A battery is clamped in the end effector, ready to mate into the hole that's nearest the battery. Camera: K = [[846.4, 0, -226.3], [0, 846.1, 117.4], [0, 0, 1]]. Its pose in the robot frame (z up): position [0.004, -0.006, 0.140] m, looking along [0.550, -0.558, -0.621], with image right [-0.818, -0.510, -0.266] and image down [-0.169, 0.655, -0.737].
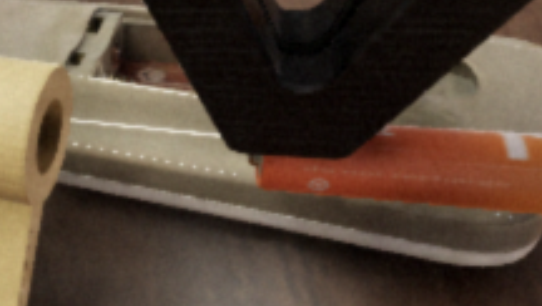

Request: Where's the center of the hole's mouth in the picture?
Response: [49, 136]

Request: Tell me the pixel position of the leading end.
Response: [249, 152]

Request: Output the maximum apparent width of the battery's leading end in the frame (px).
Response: 69 px

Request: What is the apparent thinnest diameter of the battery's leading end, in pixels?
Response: 8 px

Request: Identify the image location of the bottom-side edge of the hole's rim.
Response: [42, 174]

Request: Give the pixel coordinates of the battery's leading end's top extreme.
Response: [251, 118]

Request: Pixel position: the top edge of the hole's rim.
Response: [57, 98]

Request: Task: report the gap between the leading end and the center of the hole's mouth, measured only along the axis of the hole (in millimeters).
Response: 27.4 mm

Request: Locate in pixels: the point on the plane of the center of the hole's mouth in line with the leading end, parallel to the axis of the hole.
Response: [57, 119]

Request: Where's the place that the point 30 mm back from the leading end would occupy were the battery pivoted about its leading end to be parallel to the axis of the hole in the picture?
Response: [523, 199]

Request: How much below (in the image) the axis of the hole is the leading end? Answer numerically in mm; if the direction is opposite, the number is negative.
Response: -2.8

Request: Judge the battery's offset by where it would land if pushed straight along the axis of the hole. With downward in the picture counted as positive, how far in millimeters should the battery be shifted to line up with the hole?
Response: +2.8 mm

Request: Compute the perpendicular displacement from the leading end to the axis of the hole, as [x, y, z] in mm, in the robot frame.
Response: [0.0, 3.7, -0.3]

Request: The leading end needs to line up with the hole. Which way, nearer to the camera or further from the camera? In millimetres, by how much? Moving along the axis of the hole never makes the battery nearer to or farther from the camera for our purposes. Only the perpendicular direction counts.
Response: Nearer, 2.4 mm

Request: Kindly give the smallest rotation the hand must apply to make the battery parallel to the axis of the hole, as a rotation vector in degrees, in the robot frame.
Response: [0, 3, -11]

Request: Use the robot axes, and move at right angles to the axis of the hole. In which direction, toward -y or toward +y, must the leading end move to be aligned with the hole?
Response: +y

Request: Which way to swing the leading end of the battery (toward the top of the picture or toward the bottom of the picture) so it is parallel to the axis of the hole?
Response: Up

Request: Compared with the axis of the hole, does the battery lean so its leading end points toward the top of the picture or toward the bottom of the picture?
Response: Down

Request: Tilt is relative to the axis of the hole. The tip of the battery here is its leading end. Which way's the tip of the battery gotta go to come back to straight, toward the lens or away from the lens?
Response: Away
